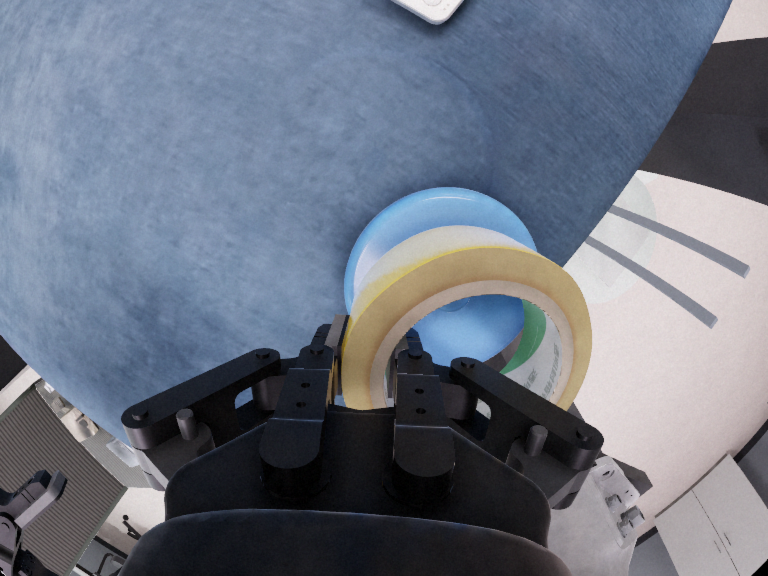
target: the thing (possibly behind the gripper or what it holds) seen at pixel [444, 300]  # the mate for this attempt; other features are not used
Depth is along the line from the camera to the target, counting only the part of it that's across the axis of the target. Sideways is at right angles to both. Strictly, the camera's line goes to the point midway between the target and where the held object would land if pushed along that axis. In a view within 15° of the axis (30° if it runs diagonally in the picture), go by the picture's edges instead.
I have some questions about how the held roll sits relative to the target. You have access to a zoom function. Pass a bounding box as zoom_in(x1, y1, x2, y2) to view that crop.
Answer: zoom_in(340, 140, 620, 420)
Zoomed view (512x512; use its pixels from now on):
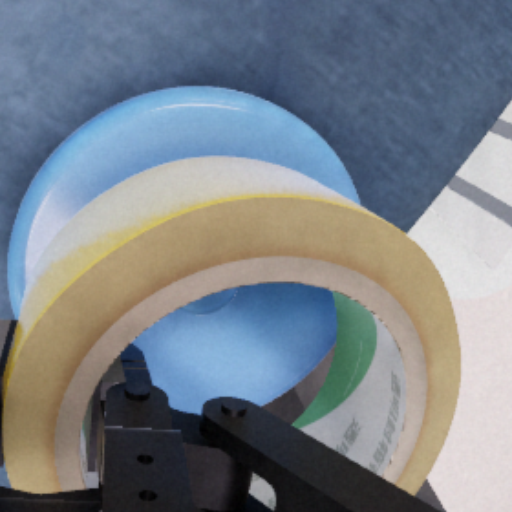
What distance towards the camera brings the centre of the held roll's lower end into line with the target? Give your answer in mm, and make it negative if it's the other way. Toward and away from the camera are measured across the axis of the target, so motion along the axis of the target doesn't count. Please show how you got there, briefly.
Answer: Leading end at (210, 345), target at (190, 292)
Gap along the axis ≈ 6.3 mm
Pushed straight on, it lands at (206, 334)
Its miss has a component of 44.2 px further from the camera
Scale that way ≈ 3.01 px/mm
Offset = 44.2 / 3.01 = 14.7 mm
Answer: 14.7
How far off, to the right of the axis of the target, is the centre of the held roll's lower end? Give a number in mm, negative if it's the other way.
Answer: 0.5
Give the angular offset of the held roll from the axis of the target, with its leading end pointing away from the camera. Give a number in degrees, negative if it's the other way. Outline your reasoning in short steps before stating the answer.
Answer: If it were straight, the held roll would be seen about 33° from end-on
It's seen about 30° from end-on
Its tail end leans 33 - 30 = 3° nearer to the camera, so its leading end points further from the camera
Answer: 3
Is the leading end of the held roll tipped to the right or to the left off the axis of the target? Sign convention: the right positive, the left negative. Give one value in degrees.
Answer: -3
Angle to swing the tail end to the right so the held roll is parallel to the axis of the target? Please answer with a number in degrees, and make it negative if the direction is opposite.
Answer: -3
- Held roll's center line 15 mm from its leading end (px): (221, 370)
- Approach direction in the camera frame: [0.01, -0.40, 0.91]
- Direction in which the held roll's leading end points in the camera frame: [-0.01, -0.34, 0.94]
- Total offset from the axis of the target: 14.7 mm
